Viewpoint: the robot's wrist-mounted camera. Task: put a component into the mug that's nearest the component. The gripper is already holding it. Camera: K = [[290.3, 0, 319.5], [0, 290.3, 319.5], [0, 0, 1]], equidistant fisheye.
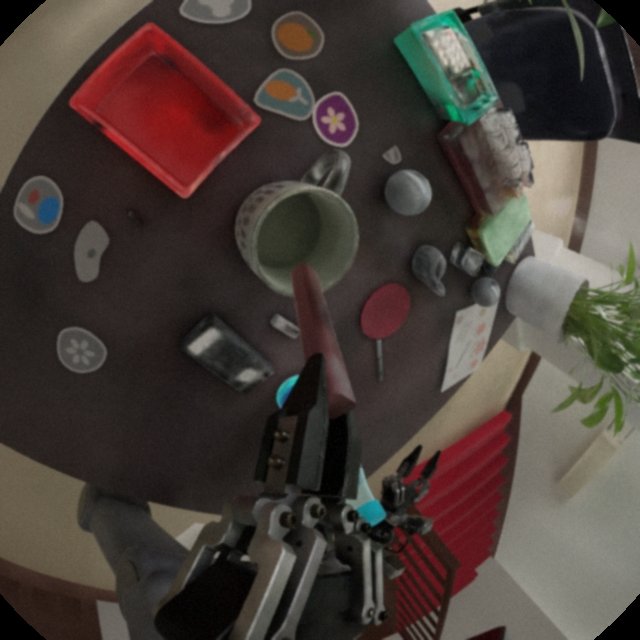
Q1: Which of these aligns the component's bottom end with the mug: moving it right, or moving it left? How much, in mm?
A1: right, 17.4 mm

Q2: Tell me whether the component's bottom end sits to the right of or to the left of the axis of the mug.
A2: left

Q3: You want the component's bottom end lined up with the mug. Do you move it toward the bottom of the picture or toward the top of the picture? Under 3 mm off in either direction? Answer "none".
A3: up

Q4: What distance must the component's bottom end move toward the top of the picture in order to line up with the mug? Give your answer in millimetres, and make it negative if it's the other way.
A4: 11.8

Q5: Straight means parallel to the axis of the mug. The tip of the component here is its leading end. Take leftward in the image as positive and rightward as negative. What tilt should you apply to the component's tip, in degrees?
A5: 14°

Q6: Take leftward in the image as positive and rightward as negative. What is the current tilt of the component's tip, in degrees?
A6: -14°

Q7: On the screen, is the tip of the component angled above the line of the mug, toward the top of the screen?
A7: Yes

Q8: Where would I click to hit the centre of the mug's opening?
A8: (308, 244)

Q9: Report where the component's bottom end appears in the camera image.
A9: (303, 274)

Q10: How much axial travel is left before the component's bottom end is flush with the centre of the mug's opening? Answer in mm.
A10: 33.9 mm

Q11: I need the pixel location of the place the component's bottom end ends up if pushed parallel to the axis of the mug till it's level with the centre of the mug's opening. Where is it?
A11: (289, 260)

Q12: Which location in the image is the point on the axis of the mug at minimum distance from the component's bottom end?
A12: (326, 255)
